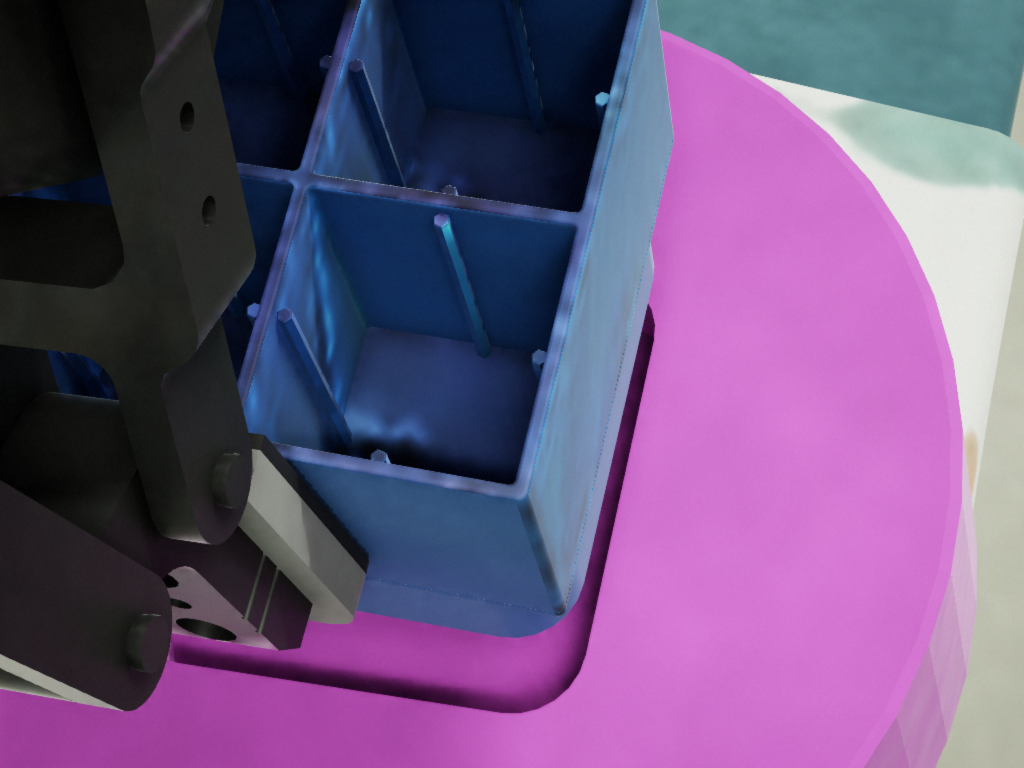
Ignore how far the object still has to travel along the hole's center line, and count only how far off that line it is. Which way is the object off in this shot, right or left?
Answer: It's off to the right.
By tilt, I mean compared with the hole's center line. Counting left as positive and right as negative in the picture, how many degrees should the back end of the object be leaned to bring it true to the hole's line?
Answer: 5°
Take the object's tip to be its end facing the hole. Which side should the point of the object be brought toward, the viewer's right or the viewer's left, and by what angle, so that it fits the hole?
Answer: The viewer's right, 5°
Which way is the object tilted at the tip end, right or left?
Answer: Left
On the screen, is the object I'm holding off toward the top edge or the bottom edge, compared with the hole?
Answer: top
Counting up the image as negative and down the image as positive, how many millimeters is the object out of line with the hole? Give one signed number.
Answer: -6 mm
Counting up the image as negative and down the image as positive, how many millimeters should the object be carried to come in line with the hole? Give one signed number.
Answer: +6 mm
